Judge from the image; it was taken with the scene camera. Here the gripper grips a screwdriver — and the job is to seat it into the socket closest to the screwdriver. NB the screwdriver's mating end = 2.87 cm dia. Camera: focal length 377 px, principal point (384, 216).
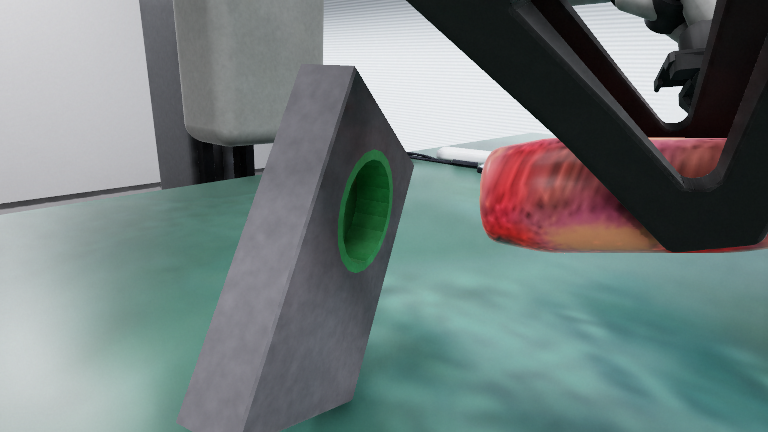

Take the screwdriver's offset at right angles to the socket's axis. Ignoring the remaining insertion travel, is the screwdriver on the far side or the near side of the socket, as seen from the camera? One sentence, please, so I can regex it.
It is on the far side.

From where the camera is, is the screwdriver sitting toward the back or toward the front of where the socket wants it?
back

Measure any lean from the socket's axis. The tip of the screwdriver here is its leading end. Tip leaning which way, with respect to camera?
Away from the camera.

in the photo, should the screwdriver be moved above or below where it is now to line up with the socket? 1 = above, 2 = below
2

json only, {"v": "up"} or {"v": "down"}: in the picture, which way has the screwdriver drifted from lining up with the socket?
{"v": "up"}

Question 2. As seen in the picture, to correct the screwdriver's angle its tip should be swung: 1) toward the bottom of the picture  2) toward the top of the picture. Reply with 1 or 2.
2

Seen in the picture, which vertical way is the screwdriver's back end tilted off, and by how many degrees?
Up, 8.0°
